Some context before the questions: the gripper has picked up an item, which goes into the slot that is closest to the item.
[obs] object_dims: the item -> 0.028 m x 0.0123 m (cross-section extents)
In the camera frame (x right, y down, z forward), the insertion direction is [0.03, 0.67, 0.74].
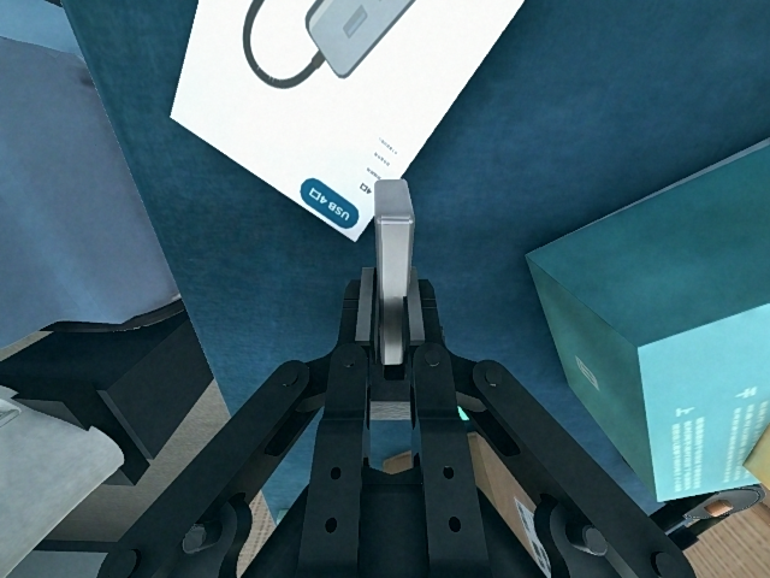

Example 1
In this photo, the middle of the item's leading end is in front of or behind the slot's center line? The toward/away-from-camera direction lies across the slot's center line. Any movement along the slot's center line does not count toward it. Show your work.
Leading end at [390, 344], slot at [394, 356]
Gap along the axis ≈ 3.3 mm
Pushed straight in, it lands at [390, 346]
Its miss has a component of 9.4 px away from the viewer
Scale that way ≈ 1.5 px/mm
Offset = 9.4 / 1.5 = 6.3 mm
So: Behind
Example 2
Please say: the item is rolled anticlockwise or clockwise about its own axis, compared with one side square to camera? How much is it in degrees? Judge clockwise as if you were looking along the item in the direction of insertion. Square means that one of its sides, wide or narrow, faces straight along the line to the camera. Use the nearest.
4° anticlockwise
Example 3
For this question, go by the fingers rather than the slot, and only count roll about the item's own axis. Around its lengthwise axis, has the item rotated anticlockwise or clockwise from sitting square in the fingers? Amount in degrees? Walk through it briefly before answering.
Across its leading end, its midline runs from [380, 344] to [400, 343]
Square in the fingers, that would run from [380, 344] to [400, 344]
So it's rolled about 2° anticlockwise
So: 2° anticlockwise
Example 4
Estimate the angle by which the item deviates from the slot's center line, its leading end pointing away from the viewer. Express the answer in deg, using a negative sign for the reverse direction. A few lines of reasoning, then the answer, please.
If it were straight, the item would be seen about 30° from end-on
It's seen about 31° from end-on
Its back end leans 31 - 30 = 1° away from the viewer, so its leading end points toward the viewer
So: -1
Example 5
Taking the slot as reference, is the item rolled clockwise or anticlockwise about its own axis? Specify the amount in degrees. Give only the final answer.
2° anticlockwise
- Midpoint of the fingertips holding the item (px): [389, 291]
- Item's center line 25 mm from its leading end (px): [391, 319]
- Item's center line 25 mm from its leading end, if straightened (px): [390, 320]
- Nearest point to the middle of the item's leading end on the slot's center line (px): [394, 353]
